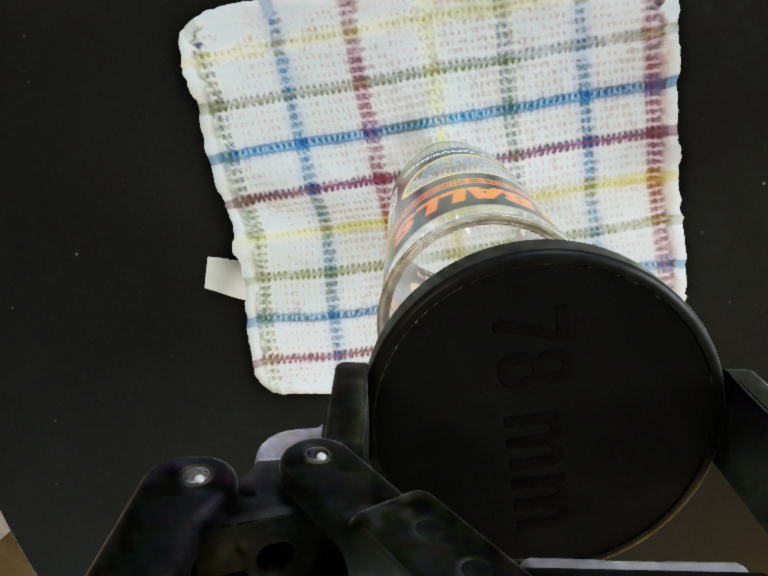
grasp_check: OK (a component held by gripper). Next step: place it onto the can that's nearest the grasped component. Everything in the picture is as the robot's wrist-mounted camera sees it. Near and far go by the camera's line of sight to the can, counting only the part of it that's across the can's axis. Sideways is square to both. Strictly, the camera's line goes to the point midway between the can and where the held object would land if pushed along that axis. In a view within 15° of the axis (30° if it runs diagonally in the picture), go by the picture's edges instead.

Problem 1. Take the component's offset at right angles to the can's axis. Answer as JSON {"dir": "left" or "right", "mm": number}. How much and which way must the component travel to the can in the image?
{"dir": "left", "mm": 4}
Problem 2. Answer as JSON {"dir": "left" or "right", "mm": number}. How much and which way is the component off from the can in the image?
{"dir": "right", "mm": 4}
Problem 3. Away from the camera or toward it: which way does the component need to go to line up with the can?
away
